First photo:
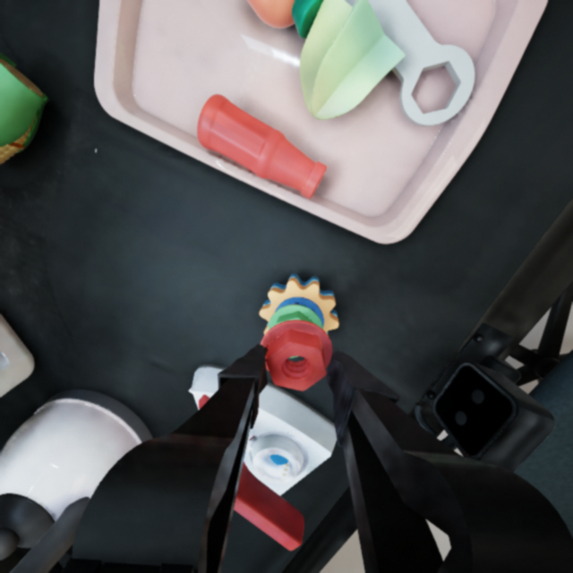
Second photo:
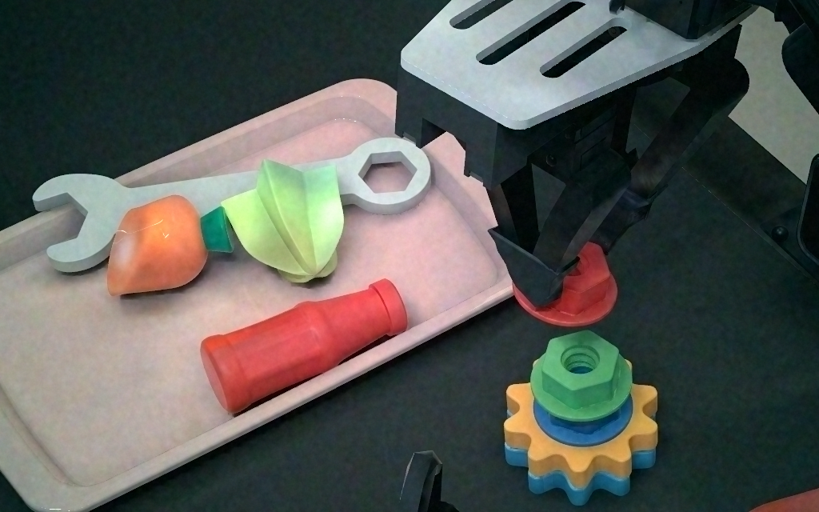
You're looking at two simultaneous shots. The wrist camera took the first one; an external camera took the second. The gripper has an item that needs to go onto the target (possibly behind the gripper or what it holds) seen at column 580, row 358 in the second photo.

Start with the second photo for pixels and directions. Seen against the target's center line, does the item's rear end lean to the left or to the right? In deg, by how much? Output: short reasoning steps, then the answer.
Leading end at (564, 289)
10 mm back along its center line: (568, 267)
If it were straight, that would be at (563, 268)
The difference has a component of 5.4 px to the right
At about 3.12 px/mm, that's 5.4 / 3.12 = 1.7 mm
Its rear end leans asin(1.7 / 10) = 10° that way, so its leading end points to the left
=> Right, 10°

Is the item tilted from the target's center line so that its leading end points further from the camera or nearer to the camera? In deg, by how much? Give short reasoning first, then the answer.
Leading end at (564, 289)
10 mm back along its center line: (568, 267)
If it were straight, that would be at (563, 268)
The difference has a component of 0.6 px further from the camera
At about 2.24 px/mm, that's 0.6 / 2.24 = 0.3 mm
Its rear end leans asin(0.3 / 10) = 2° that way, so its leading end points nearer to the camera
=> Nearer, 2°

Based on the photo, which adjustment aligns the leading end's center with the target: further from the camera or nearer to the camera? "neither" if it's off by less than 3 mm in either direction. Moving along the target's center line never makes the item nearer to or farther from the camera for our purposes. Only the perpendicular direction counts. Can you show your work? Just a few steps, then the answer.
The second photo: leading end at (564, 289), target at (580, 358)
The first photo: leading end at (295, 350), target at (293, 339)
Let g be the gap along the axis, d the offset away from the second photo's camera, and s the offset to the right in the second photo
s ≈ -4.6 mm
In the second photo it looks 22.6 mm out along the axis: 0.65 g + 0.76 d = 22.6
In the first photo it looks 4.9 mm out along the axis: 0.47 g - 0.6 d + 0.65 s = 4.9
Solving: g = 26.2 mm, d = 7.4 mm
=> Nearer

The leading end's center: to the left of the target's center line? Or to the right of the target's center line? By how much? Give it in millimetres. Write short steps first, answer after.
Leading end at (564, 289), target at (580, 358)
Gap along the axis ≈ 26.3 mm
Pushed straight on, it lands at (566, 342)
Its miss has a component of 13.9 px to the left
Scale that way ≈ 2.99 px/mm
Offset = 13.9 / 2.99 = 4.6 mm
=> Left, 4.6 mm
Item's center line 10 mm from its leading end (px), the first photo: (296, 364)
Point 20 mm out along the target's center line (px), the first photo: (289, 357)
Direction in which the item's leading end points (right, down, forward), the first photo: [0.01, -0.40, 0.92]
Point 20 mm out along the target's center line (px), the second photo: (579, 318)
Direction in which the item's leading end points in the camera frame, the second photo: [-0.08, 0.71, 0.70]
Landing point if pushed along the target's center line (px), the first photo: (300, 327)
